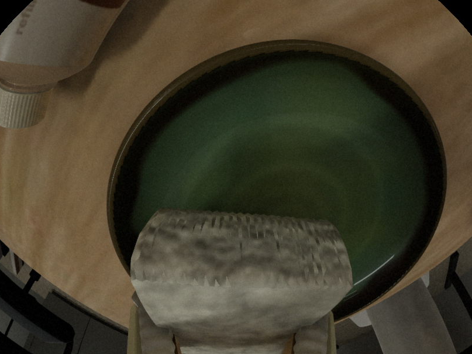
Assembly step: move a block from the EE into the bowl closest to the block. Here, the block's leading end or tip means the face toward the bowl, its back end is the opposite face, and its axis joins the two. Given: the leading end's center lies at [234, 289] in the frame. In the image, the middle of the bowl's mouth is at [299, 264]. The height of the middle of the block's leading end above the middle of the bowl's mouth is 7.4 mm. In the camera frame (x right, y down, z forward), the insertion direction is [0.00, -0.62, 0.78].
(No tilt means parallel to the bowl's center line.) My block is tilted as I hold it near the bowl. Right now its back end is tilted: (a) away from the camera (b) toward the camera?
a

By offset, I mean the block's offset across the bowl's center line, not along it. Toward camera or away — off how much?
4.7 mm away from the camera.

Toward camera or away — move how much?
4.7 mm toward the camera.

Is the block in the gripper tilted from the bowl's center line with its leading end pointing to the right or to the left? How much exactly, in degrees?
1° right

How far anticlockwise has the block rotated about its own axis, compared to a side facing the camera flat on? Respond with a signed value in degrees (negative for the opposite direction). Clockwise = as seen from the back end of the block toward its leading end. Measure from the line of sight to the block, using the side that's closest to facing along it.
-5
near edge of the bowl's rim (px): [288, 49]
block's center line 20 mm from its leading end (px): [234, 324]
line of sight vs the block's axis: 61°
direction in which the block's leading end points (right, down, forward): [0.00, -0.68, 0.73]
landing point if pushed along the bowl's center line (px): [234, 278]
